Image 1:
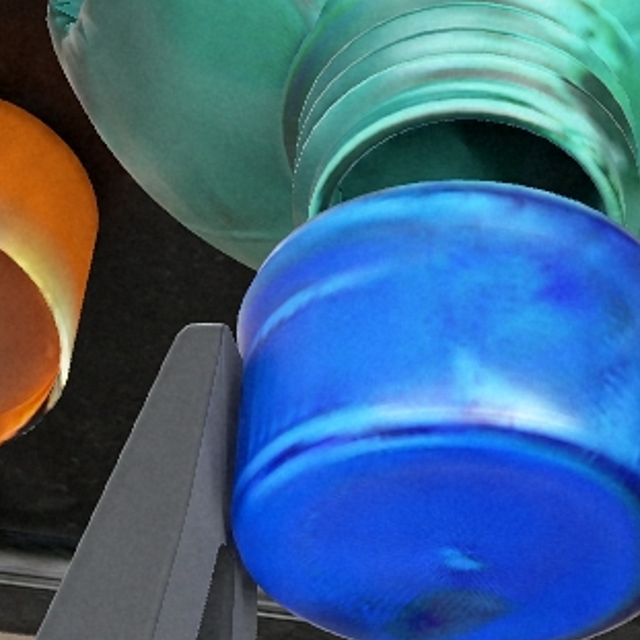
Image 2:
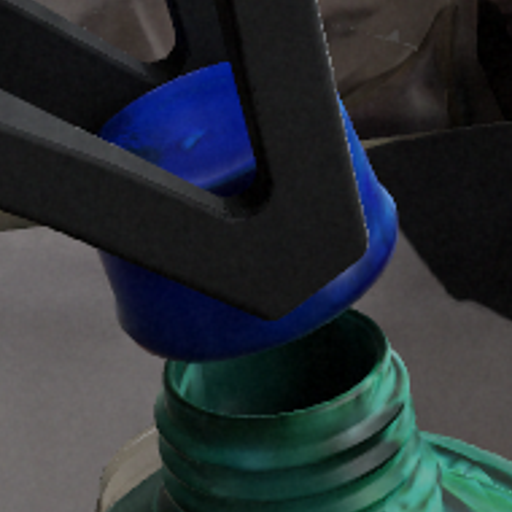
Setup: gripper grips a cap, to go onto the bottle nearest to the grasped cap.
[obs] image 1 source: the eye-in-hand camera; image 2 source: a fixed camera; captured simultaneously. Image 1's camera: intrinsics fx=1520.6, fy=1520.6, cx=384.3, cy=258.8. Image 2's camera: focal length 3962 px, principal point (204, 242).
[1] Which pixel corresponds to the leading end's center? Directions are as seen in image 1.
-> (462, 331)

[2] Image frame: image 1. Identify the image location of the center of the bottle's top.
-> (466, 246)

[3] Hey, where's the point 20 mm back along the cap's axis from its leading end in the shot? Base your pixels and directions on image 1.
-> (458, 554)

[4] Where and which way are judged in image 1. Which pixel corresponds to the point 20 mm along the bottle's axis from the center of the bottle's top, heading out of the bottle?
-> (467, 404)

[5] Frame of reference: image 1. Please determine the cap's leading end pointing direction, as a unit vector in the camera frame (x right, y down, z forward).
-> [0.04, -0.75, 0.66]

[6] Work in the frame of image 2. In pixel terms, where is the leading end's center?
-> (260, 273)

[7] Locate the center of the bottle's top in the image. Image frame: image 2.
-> (275, 358)

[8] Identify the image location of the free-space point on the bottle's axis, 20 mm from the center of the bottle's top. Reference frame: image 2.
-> (251, 211)

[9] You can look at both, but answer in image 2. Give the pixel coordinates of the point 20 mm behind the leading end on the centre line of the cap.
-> (201, 133)

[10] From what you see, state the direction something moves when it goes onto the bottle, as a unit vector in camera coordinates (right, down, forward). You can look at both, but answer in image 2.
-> [0.14, 0.86, 0.49]

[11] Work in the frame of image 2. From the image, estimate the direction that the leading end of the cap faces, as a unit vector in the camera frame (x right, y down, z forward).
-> [0.35, 0.80, 0.49]

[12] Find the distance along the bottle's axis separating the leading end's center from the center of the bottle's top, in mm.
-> 11.5 mm

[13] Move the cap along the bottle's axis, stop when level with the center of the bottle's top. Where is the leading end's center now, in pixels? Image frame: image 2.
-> (274, 356)

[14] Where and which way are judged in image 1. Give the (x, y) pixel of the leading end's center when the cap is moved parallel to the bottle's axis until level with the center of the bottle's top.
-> (461, 246)

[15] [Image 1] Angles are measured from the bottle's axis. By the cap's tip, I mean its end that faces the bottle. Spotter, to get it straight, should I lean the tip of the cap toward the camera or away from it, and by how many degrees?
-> Away from the camera, 12°

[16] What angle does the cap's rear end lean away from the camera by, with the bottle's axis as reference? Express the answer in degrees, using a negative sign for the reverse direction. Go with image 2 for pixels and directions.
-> -1
